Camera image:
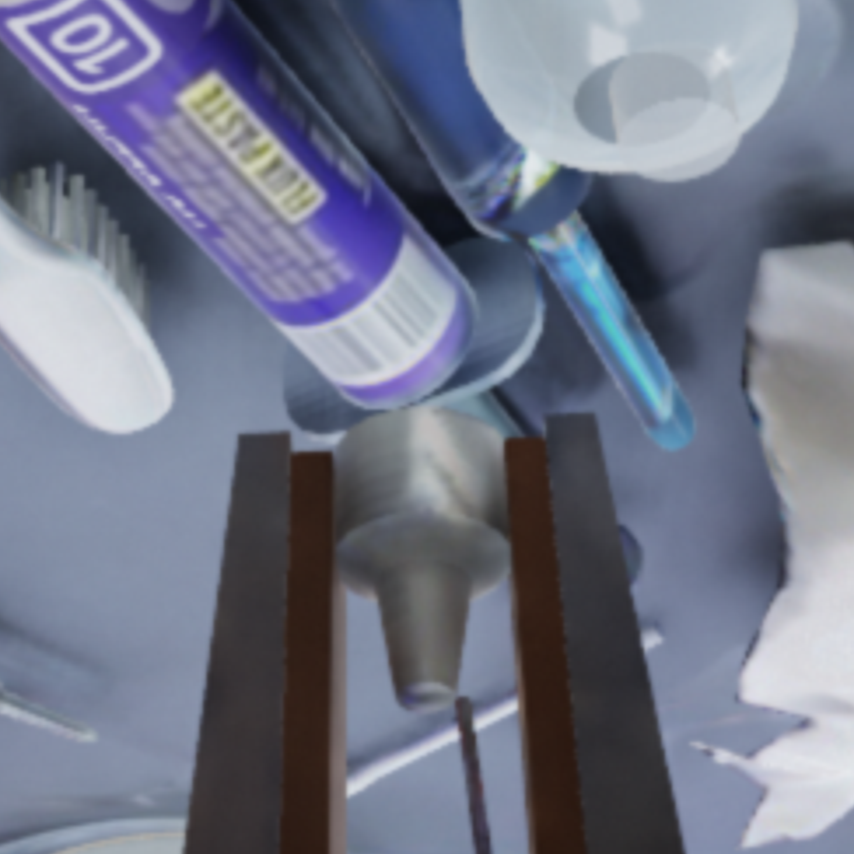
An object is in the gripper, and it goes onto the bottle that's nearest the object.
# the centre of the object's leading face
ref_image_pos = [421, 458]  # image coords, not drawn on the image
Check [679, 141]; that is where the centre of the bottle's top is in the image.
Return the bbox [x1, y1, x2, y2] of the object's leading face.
[333, 406, 508, 507]
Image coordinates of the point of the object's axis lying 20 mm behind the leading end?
[425, 700]
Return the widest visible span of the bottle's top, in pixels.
124
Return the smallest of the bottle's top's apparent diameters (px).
81
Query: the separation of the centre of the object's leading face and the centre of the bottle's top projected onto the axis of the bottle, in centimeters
2.4
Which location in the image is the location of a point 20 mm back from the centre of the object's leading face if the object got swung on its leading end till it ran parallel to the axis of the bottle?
[442, 700]
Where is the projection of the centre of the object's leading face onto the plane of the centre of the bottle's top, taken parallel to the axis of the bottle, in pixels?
[400, 214]
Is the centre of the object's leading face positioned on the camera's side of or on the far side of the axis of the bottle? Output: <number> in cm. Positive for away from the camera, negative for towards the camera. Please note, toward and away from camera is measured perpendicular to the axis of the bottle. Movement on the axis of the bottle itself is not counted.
0.4
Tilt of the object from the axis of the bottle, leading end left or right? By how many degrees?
3° right
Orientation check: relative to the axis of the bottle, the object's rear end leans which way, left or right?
left
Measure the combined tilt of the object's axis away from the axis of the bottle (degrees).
3
